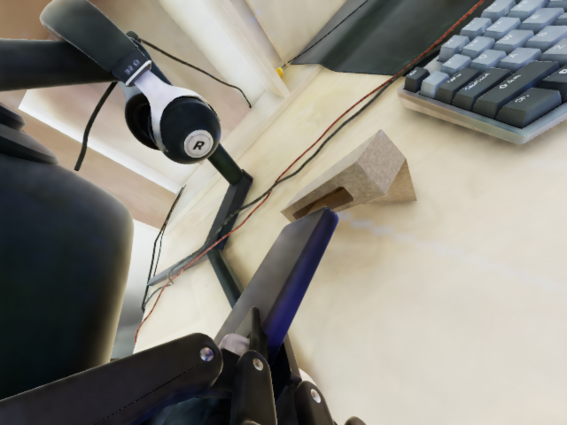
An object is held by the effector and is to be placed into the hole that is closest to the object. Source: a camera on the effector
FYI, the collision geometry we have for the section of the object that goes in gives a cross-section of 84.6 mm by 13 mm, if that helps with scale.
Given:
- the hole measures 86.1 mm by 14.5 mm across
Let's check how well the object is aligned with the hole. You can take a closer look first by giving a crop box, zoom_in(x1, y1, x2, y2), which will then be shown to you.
zoom_in(190, 150, 380, 340)
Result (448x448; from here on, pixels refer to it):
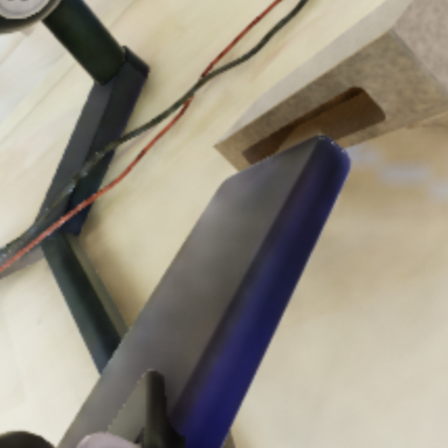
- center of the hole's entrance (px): (296, 138)
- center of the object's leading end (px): (276, 165)
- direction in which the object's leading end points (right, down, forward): [0.50, -0.77, 0.40]
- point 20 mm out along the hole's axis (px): (268, 173)
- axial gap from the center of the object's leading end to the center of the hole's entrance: 16.2 mm
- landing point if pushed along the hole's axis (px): (298, 137)

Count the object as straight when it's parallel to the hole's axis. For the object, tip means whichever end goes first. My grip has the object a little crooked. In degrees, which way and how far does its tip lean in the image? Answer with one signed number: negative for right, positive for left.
8.1°

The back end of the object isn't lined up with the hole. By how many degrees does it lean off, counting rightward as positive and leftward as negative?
+8.1°

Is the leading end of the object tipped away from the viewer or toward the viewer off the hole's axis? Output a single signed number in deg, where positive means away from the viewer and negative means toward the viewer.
-3.5

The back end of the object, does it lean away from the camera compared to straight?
Yes

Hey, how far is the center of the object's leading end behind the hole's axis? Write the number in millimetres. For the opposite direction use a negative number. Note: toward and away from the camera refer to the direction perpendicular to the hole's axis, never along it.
-1.6
